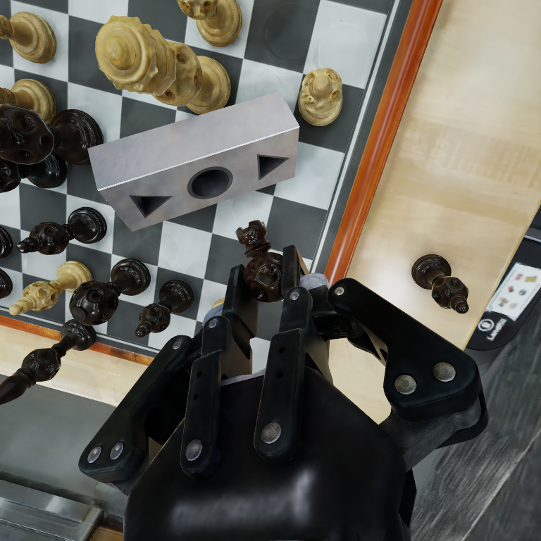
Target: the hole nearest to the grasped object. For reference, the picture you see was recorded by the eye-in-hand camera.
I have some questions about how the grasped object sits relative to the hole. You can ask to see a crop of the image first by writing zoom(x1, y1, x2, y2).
zoom(160, 90, 380, 310)
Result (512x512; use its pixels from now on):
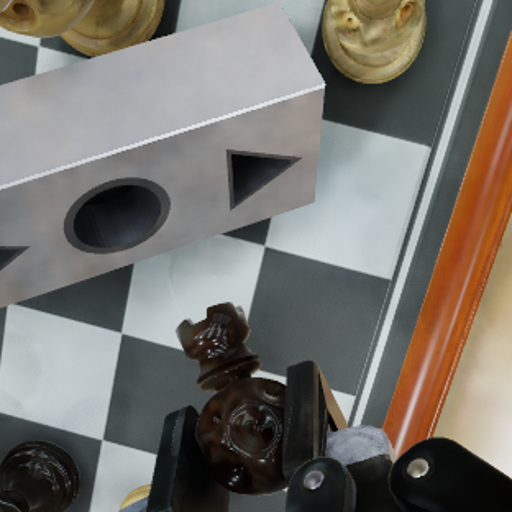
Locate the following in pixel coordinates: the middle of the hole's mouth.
[117, 218]
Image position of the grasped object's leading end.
[207, 317]
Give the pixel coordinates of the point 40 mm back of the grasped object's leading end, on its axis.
[272, 476]
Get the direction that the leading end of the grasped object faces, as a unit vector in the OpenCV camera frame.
[-0.37, -0.92, 0.15]
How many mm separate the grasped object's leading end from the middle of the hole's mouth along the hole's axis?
33 mm
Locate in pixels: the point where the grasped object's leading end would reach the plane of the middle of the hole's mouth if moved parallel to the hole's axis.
[161, 207]
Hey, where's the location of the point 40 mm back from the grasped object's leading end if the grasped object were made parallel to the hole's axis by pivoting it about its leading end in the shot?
[272, 469]
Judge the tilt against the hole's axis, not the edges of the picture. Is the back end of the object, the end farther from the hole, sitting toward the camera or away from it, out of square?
Away from it
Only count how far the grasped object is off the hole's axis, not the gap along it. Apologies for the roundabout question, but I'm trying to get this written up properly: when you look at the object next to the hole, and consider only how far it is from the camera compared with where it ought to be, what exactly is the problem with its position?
It's too far from the camera
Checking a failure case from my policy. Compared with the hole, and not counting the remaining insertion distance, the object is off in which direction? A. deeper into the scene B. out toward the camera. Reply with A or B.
A
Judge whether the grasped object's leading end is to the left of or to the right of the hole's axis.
Right
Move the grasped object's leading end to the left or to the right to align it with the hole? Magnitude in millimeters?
Left, 11 mm
